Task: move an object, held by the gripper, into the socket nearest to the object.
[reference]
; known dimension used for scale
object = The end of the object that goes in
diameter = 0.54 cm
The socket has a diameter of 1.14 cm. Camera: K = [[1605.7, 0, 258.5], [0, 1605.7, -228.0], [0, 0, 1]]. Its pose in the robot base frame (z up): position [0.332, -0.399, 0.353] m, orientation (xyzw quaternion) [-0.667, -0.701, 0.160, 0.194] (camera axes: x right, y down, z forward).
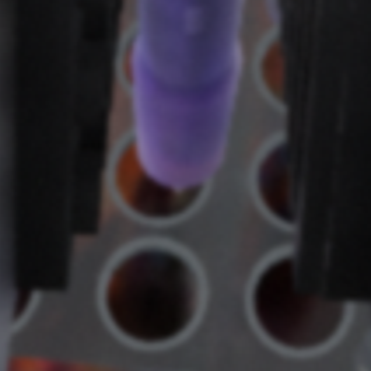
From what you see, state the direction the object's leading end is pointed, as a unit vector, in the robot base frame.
[0.04, 0.00, -1.00]

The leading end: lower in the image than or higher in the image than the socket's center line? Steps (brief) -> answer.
Leading end at (178, 185), socket at (160, 172)
Gap along the axis ≈ 3.1 mm
Pushed straight in, it lands at (178, 191)
Its miss has a component of 19.3 px down in the image
Scale that way ≈ 7.82 px/mm
Offset = 19.3 / 7.82 = 2.5 mm
Answer: lower

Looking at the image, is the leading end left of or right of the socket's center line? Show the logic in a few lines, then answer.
Leading end at (178, 185), socket at (160, 172)
Gap along the axis ≈ 3.1 mm
Pushed straight in, it lands at (178, 191)
Its miss has a component of 18.4 px right
Scale that way ≈ 7.83 px/mm
Offset = 18.4 / 7.83 = 2.3 mm
Answer: right

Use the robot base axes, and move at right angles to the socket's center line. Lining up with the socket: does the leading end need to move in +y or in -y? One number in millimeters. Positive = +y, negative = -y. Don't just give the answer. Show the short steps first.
Move right ≈ -2.3 mm, along [-0.03, 1.00, 0.00]
Move down in the image ≈ -2.5 mm, along [1.00, 0.03, 0.00]
y: -2.3 × 1.0 + -2.5 × 0.03 = -2.4 mm
Answer: -2.4

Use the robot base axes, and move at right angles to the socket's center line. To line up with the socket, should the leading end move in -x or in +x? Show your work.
Move right ≈ -2.3 mm, along [-0.03, 1.00, 0.00]
Move down in the image ≈ -2.5 mm, along [1.00, 0.03, 0.00]
x: -2.3 × -0.03 + -2.5 × 1.0 = -2.4 mm
Answer: -x

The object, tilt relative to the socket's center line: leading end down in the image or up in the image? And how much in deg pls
2 degrees down

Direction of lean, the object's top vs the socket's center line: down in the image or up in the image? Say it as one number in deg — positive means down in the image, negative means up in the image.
-2

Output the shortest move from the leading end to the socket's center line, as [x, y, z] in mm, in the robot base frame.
[-2.4, -2.4, 0.0]

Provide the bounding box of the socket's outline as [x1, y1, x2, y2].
[114, 127, 205, 217]

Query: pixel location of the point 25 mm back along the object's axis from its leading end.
(182, 119)

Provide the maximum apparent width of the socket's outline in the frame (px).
91

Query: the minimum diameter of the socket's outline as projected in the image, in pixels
89

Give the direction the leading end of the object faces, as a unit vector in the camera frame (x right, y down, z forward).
[-0.06, 0.52, 0.85]

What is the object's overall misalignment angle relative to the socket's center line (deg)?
2
